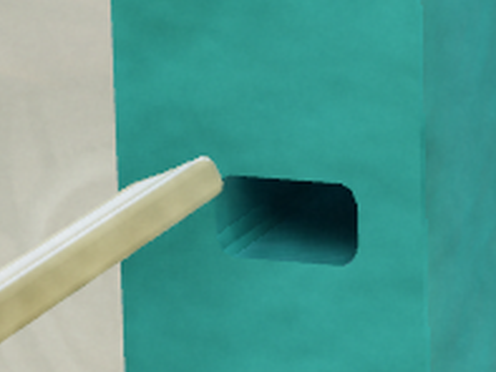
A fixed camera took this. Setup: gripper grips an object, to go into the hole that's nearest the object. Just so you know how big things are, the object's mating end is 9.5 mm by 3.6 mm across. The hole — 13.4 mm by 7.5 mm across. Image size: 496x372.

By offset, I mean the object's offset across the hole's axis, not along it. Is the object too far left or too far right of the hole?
left

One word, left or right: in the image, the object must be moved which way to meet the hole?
right

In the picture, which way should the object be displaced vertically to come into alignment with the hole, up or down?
Down

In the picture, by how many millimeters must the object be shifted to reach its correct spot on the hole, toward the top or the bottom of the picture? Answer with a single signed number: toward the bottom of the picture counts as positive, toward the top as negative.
+5.3 mm

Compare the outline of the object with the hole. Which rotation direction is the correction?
Clockwise
